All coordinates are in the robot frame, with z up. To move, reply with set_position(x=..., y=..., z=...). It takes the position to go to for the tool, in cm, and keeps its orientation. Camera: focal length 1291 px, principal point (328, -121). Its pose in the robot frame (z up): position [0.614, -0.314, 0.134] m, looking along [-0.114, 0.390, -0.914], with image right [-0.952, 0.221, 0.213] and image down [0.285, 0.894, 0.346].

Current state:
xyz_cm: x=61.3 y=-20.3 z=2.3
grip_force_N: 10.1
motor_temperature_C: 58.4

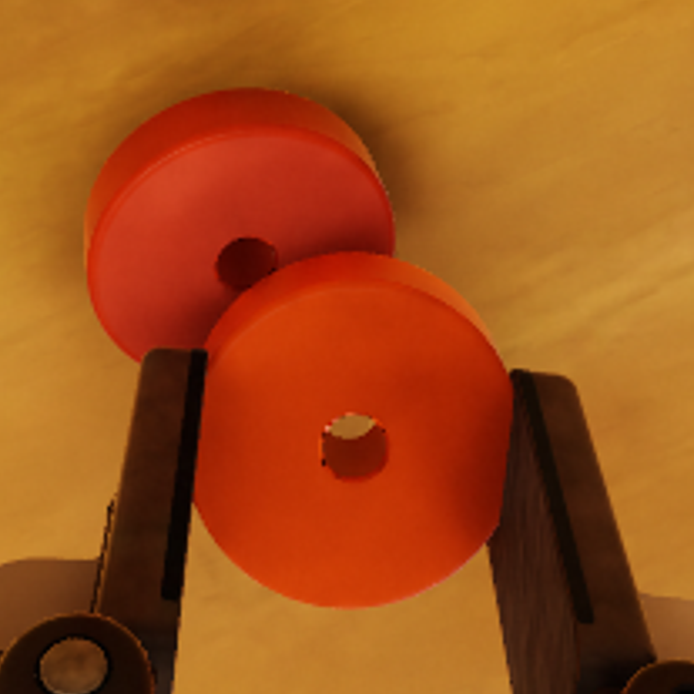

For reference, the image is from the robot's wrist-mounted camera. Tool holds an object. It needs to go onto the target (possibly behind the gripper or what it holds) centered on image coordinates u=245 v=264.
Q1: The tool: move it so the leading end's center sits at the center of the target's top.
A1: set_position(x=62.0, y=-21.9, z=1.3)

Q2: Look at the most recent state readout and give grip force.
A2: 10.1 N

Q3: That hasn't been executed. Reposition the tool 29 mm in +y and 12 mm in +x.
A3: set_position(x=62.5, y=-17.4, z=2.3)
